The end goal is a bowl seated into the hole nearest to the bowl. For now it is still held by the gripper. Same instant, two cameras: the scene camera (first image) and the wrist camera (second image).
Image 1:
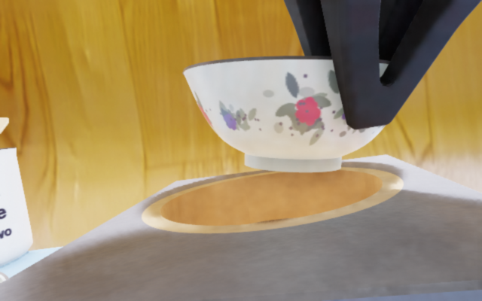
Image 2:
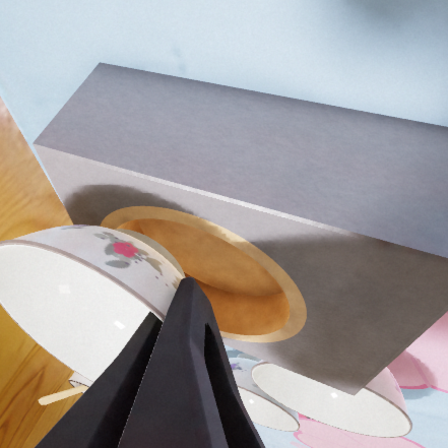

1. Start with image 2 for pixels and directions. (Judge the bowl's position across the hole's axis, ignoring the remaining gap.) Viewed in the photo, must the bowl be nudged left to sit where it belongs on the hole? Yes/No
No

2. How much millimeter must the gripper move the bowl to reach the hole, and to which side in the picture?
22.5 mm to the right

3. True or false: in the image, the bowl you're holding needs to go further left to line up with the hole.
False

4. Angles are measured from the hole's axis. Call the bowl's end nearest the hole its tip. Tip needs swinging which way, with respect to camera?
Toward the camera.

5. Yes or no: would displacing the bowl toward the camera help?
No

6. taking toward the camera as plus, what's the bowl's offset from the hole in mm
+1.9 mm

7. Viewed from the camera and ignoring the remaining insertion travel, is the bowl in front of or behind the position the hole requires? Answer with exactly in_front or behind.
in_front

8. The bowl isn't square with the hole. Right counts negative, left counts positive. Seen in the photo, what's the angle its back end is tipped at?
4°
